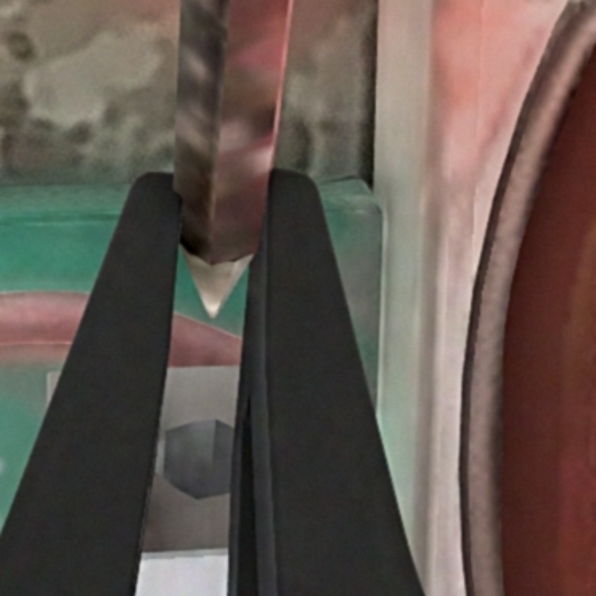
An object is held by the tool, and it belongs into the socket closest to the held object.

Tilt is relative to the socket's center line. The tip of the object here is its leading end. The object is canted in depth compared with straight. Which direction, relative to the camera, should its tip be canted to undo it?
Toward the camera
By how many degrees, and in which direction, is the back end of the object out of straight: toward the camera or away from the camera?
13.6°, toward the camera
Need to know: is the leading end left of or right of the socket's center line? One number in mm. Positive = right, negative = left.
0
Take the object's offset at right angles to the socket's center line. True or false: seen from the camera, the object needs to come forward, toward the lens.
True
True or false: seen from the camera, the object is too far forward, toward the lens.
False
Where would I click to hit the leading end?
[212, 313]
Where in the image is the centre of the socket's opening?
[206, 457]
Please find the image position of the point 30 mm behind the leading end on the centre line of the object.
[233, 56]
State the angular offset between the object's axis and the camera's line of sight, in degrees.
33.6°
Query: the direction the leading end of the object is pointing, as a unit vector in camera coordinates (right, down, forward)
[-0.11, 0.65, 0.75]
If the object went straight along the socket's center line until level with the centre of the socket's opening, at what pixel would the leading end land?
[202, 435]
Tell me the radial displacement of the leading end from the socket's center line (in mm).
3 mm
